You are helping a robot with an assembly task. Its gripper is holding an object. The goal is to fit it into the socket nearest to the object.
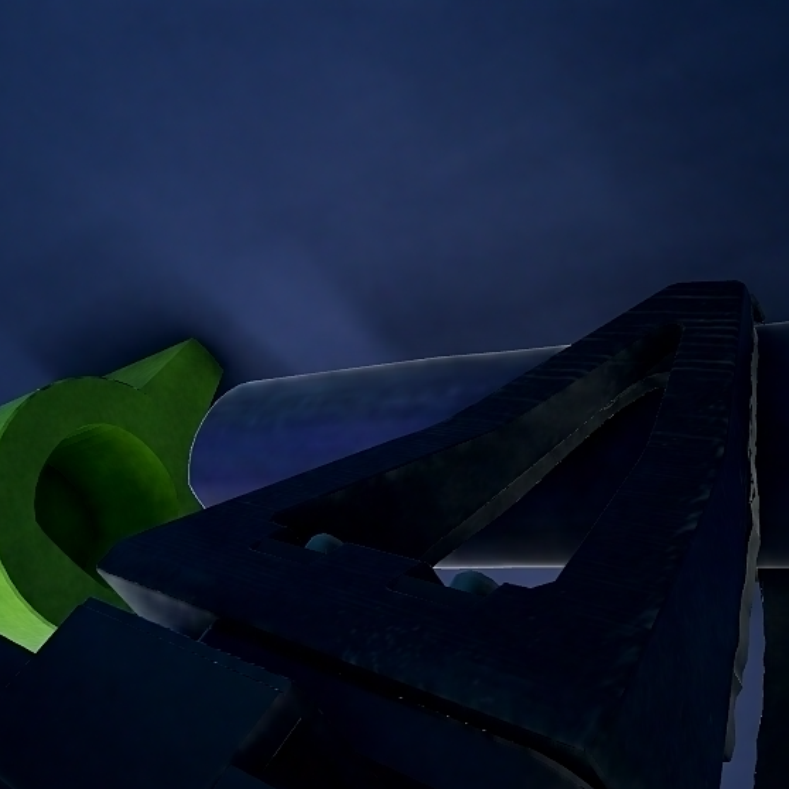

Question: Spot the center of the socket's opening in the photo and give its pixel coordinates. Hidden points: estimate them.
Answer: (110, 507)
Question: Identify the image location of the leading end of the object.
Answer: (254, 472)
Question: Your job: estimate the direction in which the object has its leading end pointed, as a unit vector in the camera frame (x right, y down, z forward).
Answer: [-0.75, 0.07, 0.65]
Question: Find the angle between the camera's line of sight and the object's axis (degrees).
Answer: 44
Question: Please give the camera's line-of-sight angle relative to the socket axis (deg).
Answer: 36
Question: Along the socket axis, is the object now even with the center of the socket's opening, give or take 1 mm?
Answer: no
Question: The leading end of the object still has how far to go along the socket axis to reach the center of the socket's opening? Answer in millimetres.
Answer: 35 mm
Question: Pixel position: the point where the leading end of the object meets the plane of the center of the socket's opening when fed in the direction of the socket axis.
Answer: (144, 504)
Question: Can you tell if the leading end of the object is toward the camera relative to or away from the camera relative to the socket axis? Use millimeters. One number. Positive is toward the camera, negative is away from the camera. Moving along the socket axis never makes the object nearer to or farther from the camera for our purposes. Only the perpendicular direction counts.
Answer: -8
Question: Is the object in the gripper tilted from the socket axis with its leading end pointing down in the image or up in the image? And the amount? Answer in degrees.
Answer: 9 degrees up
